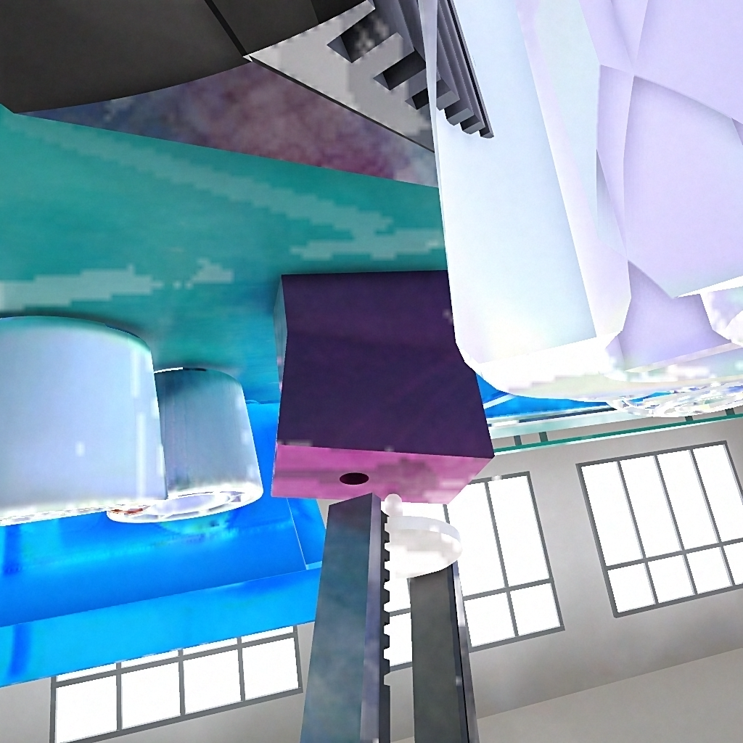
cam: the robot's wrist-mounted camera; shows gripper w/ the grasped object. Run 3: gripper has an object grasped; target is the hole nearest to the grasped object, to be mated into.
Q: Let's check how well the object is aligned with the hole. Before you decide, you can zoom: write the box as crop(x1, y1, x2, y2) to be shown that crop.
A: crop(320, 440, 480, 600)
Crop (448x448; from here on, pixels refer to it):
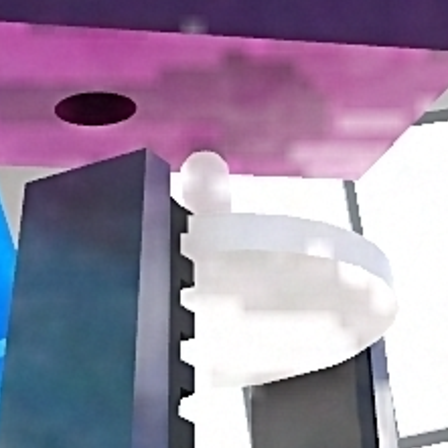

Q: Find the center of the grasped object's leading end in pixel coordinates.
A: (203, 159)

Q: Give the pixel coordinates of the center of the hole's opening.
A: (95, 109)

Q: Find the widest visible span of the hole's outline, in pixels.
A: 82 px

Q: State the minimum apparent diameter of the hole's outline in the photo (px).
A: 34 px

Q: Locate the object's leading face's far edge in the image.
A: (203, 169)

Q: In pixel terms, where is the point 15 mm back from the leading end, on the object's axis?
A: (216, 313)

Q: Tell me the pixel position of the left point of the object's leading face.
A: (180, 160)

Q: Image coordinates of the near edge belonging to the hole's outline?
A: (93, 92)

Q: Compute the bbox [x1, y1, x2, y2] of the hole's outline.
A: [54, 92, 136, 126]

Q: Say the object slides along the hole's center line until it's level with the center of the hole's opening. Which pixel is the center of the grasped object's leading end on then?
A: (203, 149)

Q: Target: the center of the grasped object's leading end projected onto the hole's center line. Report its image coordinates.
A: (95, 119)

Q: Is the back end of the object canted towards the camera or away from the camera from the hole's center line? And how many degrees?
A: Towards, 6°

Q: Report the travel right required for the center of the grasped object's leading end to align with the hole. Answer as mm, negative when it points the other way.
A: -10.0

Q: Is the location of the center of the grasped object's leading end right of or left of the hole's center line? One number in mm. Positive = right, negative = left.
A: 10.0

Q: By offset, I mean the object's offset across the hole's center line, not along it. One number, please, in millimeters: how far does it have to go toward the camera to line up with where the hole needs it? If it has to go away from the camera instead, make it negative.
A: +10.9 mm
